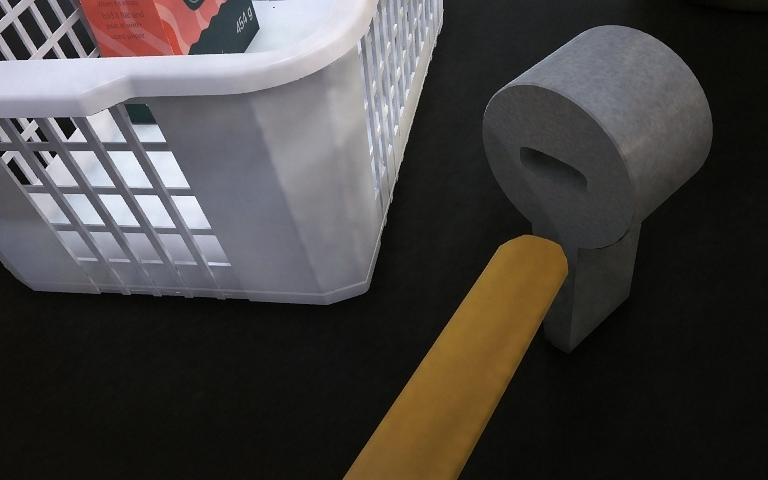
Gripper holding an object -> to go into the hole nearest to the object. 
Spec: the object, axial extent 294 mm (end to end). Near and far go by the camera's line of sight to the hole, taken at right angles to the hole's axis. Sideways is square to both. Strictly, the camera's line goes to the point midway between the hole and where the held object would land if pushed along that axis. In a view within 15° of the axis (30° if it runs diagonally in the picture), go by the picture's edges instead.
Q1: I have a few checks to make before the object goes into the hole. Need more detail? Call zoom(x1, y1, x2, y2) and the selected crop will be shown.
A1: zoom(330, 30, 710, 410)
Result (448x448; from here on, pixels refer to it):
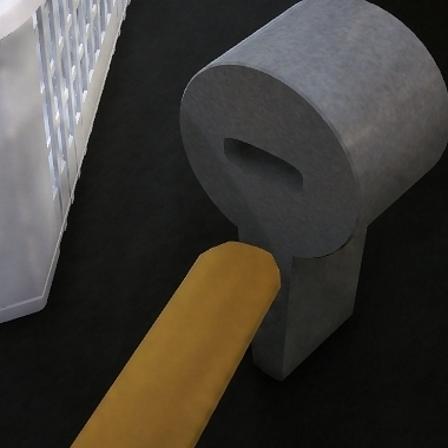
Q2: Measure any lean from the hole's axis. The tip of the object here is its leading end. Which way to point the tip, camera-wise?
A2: Toward the camera.
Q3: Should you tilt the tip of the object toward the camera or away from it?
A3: toward
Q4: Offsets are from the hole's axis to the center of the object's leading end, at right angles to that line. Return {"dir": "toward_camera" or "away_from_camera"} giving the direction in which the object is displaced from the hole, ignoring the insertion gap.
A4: {"dir": "away_from_camera"}
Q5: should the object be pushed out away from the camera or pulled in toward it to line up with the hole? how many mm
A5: pulled in toward the camera, 6.9 mm
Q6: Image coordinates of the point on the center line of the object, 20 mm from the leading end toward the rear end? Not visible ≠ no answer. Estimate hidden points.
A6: (212, 316)
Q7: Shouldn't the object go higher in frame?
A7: Yes
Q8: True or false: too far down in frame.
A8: True
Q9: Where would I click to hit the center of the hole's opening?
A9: (262, 165)
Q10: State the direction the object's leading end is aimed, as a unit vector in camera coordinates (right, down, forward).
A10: [0.52, -0.68, 0.51]
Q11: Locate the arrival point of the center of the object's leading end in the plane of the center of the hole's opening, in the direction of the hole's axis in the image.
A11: (286, 222)
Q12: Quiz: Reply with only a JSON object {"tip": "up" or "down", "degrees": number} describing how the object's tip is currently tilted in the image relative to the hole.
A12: {"tip": "up", "degrees": 15}
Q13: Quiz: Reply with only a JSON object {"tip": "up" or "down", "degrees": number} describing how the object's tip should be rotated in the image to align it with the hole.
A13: {"tip": "down", "degrees": 15}
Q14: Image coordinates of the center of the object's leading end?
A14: (249, 253)
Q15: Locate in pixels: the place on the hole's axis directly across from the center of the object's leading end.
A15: (223, 195)
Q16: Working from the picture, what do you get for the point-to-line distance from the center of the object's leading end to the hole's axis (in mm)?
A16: 15.5
